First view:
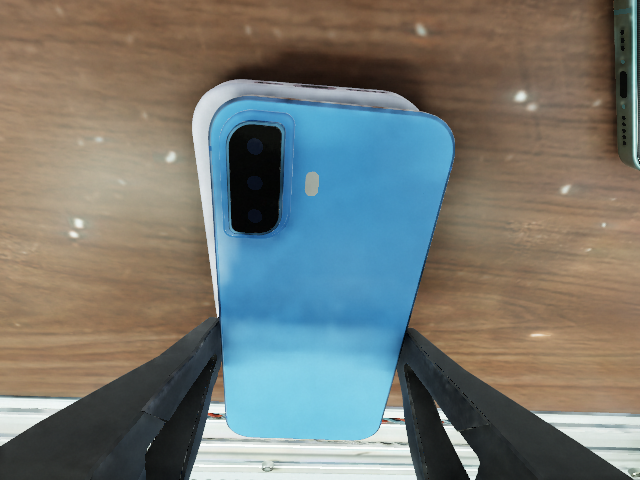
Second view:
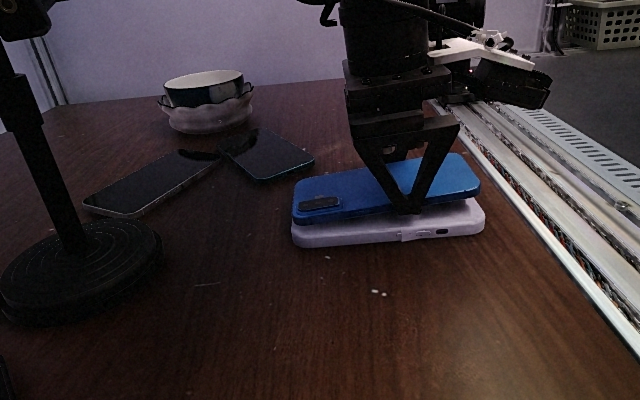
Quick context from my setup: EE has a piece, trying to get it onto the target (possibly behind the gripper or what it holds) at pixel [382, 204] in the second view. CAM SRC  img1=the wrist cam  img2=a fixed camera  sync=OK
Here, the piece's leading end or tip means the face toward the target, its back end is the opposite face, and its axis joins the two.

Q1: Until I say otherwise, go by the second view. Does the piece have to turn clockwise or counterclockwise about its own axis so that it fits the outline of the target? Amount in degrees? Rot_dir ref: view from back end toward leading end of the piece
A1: 1° counterclockwise
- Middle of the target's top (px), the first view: (302, 287)
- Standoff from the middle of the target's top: 10.3 mm
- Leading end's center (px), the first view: (315, 305)
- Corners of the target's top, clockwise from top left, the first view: (183, 80), (440, 101), (364, 394), (226, 391)
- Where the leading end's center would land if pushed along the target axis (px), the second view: (381, 202)
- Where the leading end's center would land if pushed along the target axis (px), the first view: (315, 287)
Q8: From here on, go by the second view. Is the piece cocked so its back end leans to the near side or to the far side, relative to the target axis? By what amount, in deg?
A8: 1° to the near side
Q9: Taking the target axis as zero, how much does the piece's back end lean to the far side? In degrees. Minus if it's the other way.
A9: -1
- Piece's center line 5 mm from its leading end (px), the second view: (380, 185)
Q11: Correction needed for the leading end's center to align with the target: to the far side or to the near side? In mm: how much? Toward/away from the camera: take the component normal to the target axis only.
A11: 5.1 mm to the near side
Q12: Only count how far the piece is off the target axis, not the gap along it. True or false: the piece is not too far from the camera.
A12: False
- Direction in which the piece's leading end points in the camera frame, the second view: [0.20, 0.86, 0.47]
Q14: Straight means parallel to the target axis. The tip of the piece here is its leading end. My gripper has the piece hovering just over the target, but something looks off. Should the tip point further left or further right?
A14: Further left.
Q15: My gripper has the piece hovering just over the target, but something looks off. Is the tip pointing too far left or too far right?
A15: Too far right.
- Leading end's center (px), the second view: (381, 191)
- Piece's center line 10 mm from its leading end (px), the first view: (315, 322)
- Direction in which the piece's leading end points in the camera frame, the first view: [-0.02, -0.45, 0.89]
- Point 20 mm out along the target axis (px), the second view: (382, 183)
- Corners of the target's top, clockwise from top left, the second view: (294, 192), (460, 177), (491, 220), (290, 237)
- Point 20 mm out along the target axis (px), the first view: (301, 324)
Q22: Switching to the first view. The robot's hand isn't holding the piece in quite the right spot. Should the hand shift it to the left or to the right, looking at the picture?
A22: It should shift it to the left.
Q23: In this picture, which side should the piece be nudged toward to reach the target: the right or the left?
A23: It should be nudged toward the left.
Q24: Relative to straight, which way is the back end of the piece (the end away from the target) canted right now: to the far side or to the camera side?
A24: Camera side
